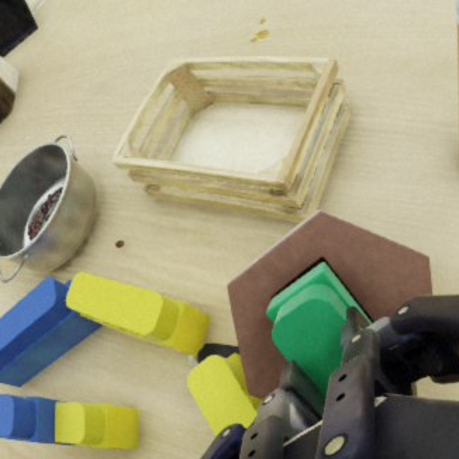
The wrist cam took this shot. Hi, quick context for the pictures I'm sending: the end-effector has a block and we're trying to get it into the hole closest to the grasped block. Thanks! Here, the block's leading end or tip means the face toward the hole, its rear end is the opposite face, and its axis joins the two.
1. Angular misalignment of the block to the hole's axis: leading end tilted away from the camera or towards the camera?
Towards

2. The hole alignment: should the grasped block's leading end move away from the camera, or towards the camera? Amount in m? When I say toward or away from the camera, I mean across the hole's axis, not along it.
Away, 0.0007 m

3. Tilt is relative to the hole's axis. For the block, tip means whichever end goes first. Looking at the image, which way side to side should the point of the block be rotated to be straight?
Left

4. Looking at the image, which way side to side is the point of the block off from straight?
Right

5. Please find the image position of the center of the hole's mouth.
[336, 328]

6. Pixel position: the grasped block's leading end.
[337, 332]

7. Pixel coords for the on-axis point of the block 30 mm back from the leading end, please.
[338, 359]

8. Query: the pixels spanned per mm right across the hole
2.0

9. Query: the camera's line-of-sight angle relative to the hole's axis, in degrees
17 deg

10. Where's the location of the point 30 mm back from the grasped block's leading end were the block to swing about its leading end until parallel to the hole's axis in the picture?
[343, 353]

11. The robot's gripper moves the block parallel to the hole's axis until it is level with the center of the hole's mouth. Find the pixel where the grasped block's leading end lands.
[336, 327]
